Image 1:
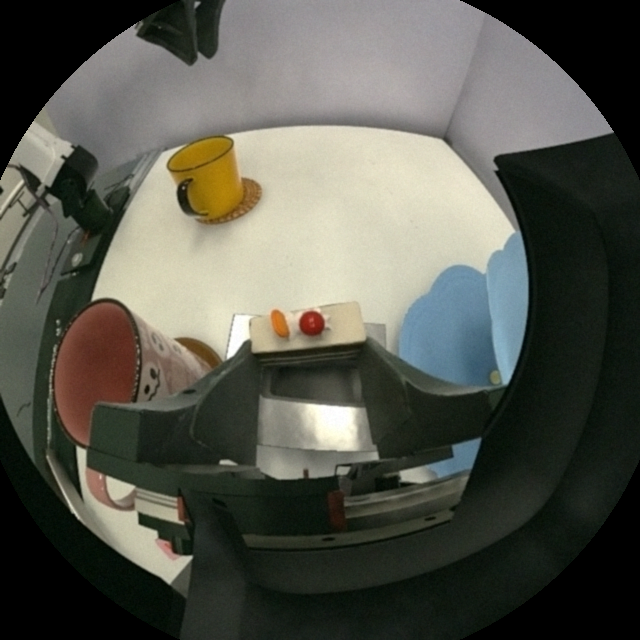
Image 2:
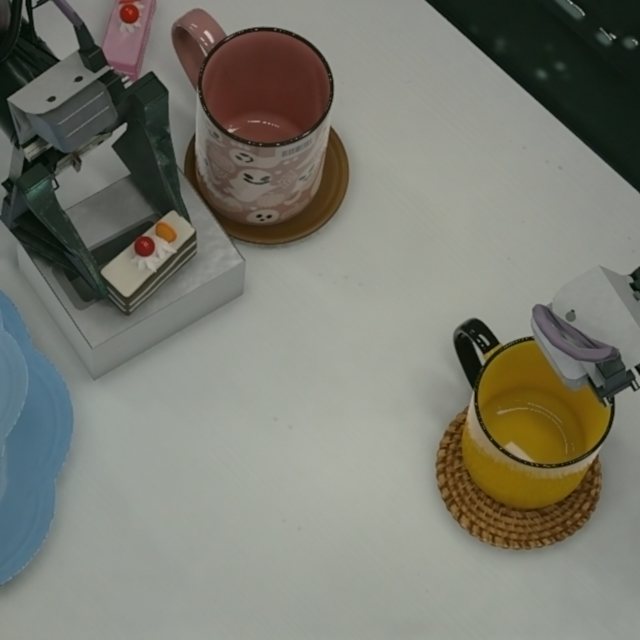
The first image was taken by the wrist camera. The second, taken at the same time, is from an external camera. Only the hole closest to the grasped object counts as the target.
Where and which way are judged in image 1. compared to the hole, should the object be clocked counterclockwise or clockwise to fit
clockwise

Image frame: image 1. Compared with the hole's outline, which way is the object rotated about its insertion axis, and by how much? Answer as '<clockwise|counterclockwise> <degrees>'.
counterclockwise 12

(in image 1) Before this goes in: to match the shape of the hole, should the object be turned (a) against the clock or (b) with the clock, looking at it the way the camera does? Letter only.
b

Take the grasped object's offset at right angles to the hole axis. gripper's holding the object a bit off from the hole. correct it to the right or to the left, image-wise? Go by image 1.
to the right

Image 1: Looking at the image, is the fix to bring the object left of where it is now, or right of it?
The fix is to bring it right.

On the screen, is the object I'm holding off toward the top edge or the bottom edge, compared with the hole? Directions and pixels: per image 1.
top

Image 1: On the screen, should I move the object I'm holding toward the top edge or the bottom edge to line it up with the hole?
bottom

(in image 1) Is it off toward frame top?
Yes
